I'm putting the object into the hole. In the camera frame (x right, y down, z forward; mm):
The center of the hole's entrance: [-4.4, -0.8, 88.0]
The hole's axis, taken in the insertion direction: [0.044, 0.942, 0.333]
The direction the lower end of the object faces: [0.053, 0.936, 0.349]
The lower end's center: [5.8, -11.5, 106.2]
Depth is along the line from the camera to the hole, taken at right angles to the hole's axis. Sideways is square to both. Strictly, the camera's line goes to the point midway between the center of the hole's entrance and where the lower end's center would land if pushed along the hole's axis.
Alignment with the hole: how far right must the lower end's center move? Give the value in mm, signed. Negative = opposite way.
-10.4
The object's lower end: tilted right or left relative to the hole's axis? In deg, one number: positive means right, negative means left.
0.5
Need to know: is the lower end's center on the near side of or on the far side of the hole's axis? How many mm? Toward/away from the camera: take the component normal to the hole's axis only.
Far side, 20.7 mm
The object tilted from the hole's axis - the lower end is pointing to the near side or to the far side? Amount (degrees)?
Far side, 1.0°
